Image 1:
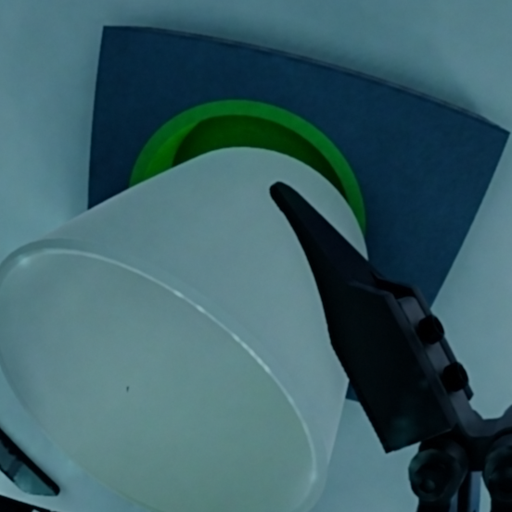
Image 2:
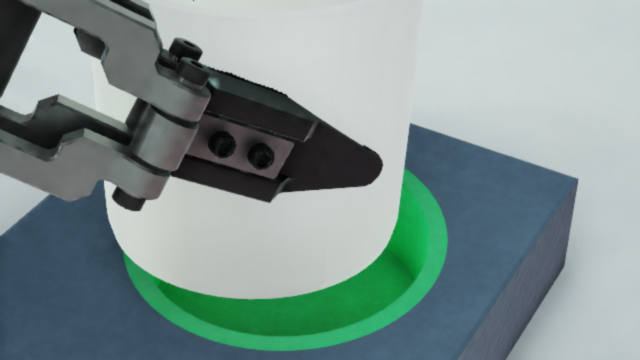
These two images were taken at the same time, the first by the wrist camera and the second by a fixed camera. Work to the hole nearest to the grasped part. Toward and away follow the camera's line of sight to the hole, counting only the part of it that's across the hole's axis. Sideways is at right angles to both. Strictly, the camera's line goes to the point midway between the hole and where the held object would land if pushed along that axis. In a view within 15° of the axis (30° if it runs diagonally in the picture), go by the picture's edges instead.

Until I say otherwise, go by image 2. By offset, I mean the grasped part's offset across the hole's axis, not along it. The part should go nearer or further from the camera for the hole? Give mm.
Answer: Further, 6.1 mm.
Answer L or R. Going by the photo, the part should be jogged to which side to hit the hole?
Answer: R
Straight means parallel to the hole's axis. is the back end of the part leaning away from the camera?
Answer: yes
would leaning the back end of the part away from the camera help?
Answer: no
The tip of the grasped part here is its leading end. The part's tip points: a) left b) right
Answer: a
